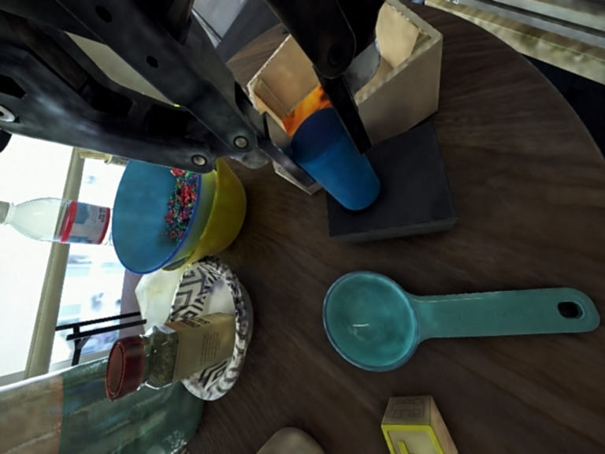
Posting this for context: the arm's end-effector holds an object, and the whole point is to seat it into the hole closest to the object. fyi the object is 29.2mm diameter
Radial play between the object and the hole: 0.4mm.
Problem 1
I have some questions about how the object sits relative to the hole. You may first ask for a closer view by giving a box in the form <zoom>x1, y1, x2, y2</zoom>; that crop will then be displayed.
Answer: <zoom>290, 120, 410, 240</zoom>
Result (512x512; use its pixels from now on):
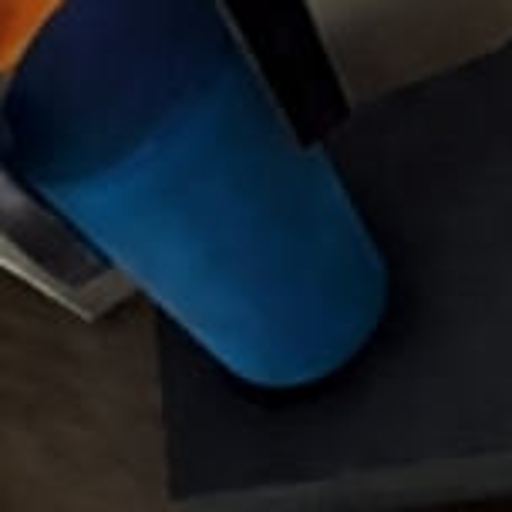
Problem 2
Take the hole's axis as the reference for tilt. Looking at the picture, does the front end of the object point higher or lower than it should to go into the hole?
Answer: lower
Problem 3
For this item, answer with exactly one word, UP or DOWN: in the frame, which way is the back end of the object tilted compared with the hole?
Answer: UP
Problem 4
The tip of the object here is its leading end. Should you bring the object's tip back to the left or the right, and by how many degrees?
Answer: The left, 2°
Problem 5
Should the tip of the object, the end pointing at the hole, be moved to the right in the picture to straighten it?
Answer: No
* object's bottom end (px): (294, 304)
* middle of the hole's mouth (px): (283, 320)
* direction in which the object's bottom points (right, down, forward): [0.57, 0.29, 0.77]
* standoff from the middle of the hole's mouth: 0.0035 m
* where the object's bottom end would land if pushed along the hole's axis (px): (300, 311)
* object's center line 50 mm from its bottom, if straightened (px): (163, 158)
